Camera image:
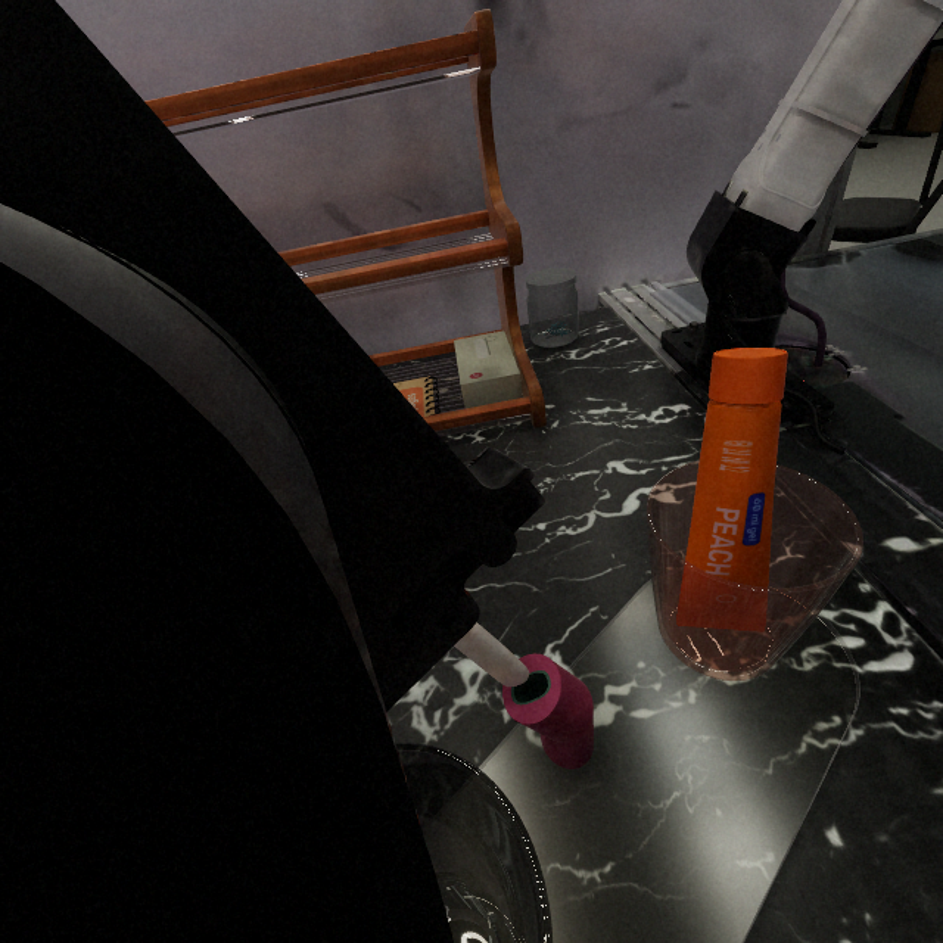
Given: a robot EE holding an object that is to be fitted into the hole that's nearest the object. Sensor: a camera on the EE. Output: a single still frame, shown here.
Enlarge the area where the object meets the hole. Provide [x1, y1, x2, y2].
[430, 620, 580, 770]
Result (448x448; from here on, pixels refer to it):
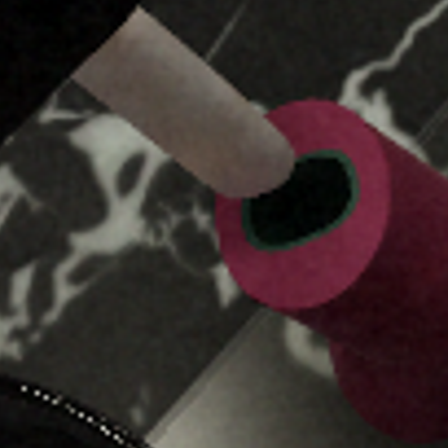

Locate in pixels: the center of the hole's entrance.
[298, 200]

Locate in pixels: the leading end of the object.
[270, 182]

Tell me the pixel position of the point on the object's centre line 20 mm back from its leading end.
[193, 116]

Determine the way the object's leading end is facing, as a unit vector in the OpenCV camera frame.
[0.58, 0.66, 0.47]

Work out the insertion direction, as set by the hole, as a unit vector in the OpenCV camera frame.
[0.58, 0.57, 0.59]

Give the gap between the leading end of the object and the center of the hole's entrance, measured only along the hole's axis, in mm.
2.3

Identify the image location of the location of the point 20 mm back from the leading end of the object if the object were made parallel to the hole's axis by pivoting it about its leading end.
[194, 136]

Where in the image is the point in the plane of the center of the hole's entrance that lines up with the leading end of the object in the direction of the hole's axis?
[279, 187]

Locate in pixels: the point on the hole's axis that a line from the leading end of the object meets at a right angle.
[290, 195]

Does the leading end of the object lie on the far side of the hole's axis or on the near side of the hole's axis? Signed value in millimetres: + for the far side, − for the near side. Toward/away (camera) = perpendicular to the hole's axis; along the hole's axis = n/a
3.9

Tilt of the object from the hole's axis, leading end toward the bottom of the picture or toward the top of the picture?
down

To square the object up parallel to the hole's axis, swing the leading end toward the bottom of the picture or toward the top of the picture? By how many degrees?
6 deg up

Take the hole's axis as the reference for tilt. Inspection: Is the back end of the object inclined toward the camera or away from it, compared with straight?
The back end is inclined 6° away from the camera.

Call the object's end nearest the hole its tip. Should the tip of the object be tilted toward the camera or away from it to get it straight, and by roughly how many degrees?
Away from the camera, 6°

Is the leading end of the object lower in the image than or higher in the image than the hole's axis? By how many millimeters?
0.1 mm higher

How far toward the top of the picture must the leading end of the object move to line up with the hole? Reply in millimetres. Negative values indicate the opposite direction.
-0.1
